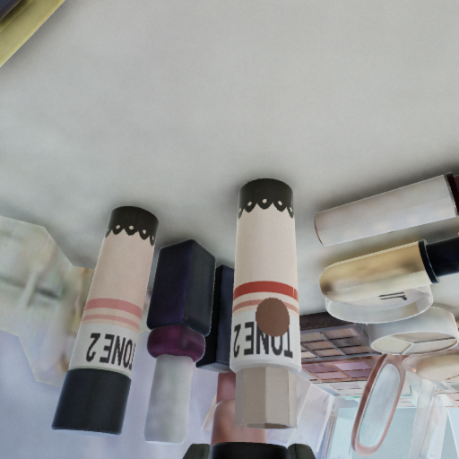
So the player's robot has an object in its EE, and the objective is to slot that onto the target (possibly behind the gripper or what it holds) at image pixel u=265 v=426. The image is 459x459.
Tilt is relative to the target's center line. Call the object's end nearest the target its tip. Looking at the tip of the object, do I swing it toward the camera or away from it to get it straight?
Toward

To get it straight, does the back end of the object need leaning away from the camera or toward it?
Away from the camera

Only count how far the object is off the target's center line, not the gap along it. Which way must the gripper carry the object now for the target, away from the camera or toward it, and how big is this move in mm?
Toward the camera, 7.2 mm.

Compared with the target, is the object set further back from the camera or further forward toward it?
Further back

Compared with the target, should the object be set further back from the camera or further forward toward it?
Further forward

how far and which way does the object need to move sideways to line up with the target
3.8 mm right

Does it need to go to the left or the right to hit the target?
right
